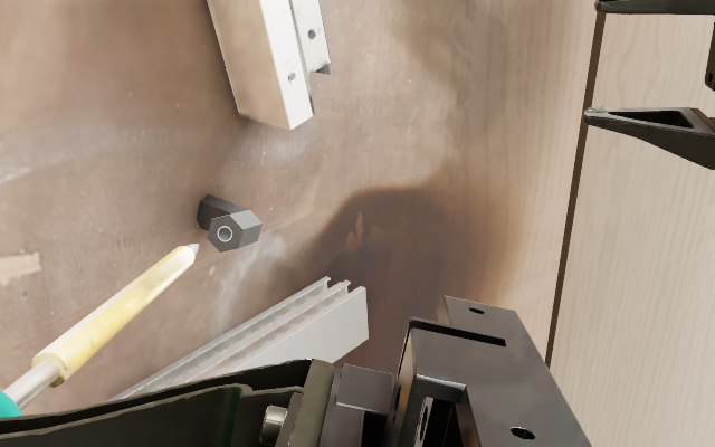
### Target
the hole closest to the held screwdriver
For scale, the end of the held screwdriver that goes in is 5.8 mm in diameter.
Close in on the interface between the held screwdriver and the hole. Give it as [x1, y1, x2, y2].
[140, 180, 260, 300]
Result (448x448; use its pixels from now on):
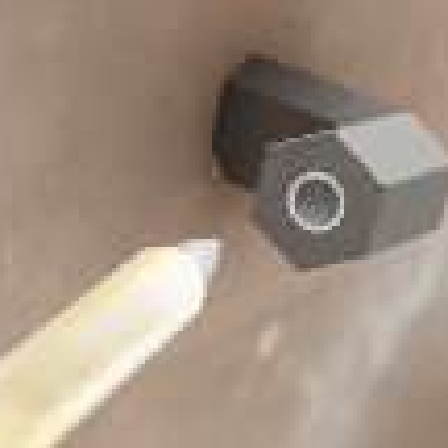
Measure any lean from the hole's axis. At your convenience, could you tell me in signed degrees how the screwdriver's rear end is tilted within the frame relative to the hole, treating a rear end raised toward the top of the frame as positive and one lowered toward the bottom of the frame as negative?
-6.1°
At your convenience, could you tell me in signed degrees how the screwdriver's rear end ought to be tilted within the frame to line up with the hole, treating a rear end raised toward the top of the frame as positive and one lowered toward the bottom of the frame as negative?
+6.1°
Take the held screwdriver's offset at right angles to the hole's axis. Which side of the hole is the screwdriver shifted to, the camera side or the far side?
The far side, 2.2 mm.
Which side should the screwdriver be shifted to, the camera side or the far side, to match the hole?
The camera side, 2.2 mm.
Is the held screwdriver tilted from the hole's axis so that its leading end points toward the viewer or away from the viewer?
away
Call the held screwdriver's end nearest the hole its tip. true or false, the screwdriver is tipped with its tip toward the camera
false
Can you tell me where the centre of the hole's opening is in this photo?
(316, 202)
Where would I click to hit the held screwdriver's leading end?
(213, 246)
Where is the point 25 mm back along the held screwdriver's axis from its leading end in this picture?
(165, 286)
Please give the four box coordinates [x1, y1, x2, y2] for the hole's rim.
[292, 177, 340, 226]
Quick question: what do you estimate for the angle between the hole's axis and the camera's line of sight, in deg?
22.0
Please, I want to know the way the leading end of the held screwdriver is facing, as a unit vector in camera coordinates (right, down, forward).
[0.01, -0.16, 0.99]
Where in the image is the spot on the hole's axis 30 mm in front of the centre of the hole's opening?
(229, 229)
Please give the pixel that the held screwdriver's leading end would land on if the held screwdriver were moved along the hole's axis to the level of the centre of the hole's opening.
(304, 216)
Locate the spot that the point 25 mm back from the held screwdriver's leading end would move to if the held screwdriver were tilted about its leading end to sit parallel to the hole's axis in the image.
(127, 274)
